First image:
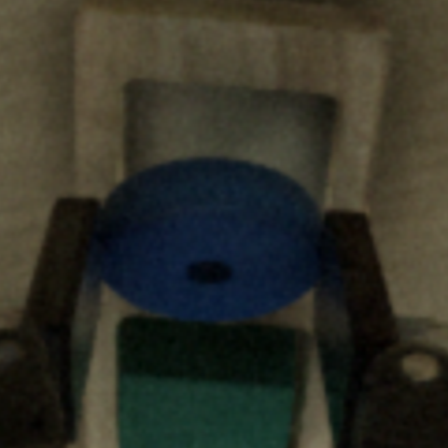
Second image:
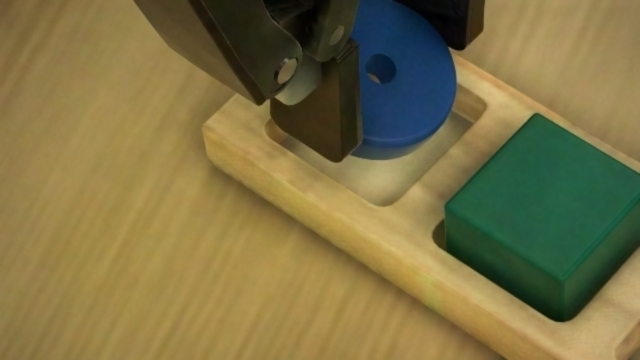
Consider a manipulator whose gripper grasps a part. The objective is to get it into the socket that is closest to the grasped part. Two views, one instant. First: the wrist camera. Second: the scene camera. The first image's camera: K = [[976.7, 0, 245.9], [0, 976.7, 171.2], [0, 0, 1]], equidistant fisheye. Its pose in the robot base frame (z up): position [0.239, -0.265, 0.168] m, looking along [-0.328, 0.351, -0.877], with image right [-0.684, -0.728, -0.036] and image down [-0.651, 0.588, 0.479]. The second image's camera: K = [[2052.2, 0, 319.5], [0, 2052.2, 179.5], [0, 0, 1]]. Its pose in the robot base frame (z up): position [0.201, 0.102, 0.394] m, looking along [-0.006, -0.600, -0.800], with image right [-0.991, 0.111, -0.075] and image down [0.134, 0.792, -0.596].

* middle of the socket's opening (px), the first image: (224, 185)
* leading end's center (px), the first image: (210, 219)
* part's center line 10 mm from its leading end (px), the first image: (209, 270)
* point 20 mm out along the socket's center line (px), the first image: (217, 245)
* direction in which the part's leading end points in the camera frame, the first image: [-0.01, -0.81, 0.59]
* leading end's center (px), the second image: (366, 87)
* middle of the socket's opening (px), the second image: (374, 117)
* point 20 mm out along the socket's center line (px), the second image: (370, 62)
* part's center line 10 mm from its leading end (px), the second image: (380, 68)
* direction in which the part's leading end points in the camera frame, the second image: [-0.30, 0.38, 0.88]
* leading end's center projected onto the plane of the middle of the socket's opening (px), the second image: (369, 121)
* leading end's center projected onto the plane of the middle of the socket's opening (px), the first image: (215, 183)

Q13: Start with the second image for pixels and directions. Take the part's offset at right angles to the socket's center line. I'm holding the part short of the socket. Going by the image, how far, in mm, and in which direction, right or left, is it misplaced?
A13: 1 mm, left

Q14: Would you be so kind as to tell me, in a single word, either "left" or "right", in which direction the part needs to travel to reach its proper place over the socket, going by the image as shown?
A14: right

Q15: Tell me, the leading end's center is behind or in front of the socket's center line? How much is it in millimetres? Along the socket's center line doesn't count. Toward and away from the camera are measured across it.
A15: 1 mm in front

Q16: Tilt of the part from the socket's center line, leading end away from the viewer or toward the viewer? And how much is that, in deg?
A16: 15.0° away

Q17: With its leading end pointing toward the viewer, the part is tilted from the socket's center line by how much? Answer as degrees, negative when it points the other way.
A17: -15.0

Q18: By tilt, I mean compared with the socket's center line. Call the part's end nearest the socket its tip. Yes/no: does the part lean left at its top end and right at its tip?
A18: no

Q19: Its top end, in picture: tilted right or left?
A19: right

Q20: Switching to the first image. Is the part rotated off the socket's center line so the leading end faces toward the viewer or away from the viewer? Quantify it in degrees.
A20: 24.8° toward

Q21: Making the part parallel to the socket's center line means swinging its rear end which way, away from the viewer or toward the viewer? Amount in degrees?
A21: 24.8° toward
